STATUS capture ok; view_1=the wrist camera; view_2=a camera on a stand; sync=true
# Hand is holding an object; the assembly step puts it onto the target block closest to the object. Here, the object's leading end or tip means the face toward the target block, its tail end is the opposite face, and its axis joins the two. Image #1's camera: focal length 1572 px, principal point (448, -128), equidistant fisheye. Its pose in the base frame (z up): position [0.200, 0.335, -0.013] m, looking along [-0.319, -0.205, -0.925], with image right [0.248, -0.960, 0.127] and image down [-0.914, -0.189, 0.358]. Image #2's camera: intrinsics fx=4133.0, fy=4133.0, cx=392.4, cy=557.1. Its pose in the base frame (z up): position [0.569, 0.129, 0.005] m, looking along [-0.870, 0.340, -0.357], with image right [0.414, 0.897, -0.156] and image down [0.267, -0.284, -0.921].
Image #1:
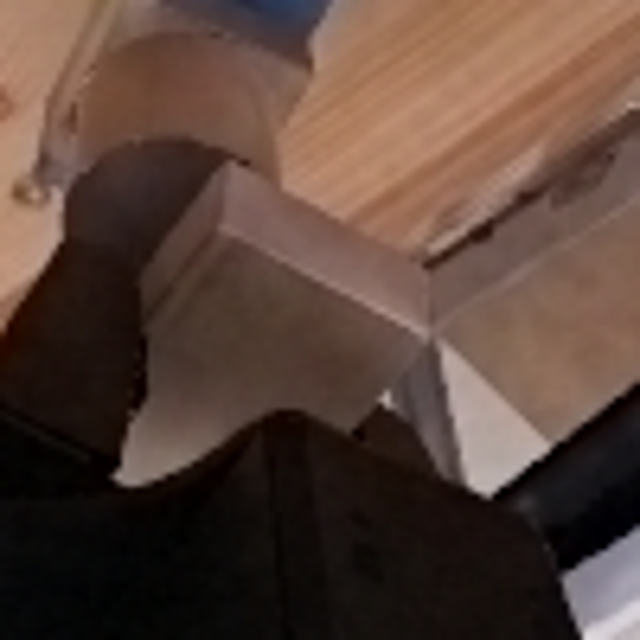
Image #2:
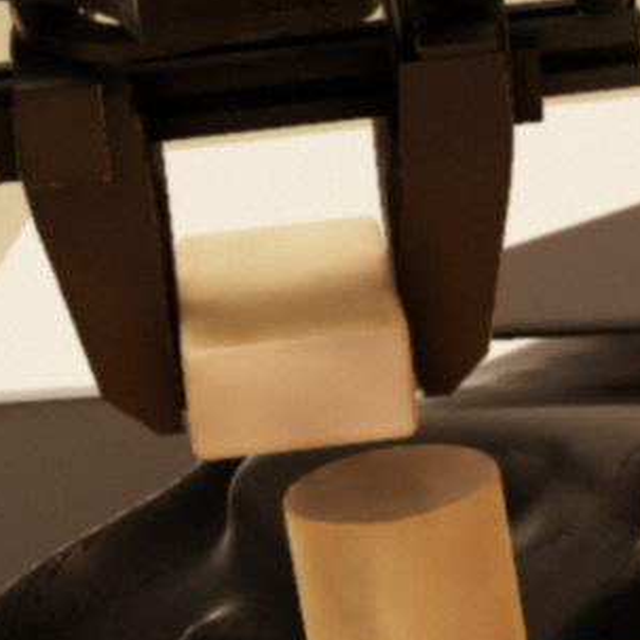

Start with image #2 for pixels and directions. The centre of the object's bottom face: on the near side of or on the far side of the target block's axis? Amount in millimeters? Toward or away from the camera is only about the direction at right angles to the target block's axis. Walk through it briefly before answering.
Image #2: leading end at (297, 388), target block at (390, 482)
Image #1: leading end at (200, 372), target block at (171, 232)
Let g be the gap along the axis, d the offset away from image #2's camera, and s the offset to the right in image #2
s ≈ -10.2 mm
In image #2 it looks 14.7 mm out along the axis: 0.94 g + 0.34 d = 14.7
In image #1 it looks 17.9 mm out along the axis: 0.56 g + 0.73 d - 0.39 s = 17.9
Solving: g = 12.1 mm, d = 9.8 mm
So: far side, 9.8 mm
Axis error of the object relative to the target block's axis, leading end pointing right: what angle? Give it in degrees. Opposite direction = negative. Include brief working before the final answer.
Leading end at (297, 388)
10 mm back along its center line: (289, 316)
If it were straight, that would be at (284, 318)
The difference has a component of 4.4 px right
At about 7.47 px/mm, that's 4.4 / 7.47 = 0.6 mm
Its tail end leans asin(0.6 / 10) = 3° that way, so its leading end points left
So: -3
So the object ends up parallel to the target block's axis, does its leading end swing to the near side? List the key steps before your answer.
If it were straight, the object would be seen about 72° from end-on
It's seen about 74° from end-on
Its tail end leans 74 - 72 = 2° to the far side, so its leading end points to the near side
So: no
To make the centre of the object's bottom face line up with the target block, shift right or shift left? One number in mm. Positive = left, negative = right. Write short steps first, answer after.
Leading end at (297, 388), target block at (390, 482)
Gap along the axis ≈ 12.1 mm
Pushed straight on, it lands at (311, 471)
Its miss has a component of 75.7 px left
Scale that way ≈ 7.43 px/mm
Offset = 75.7 / 7.43 = 10.2 mm
So: -10.2
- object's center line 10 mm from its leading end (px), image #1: (193, 424)
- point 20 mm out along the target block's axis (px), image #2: (366, 342)
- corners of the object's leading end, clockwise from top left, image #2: (186, 342), (389, 318), (419, 439), (194, 465)
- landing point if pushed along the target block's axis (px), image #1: (200, 316)
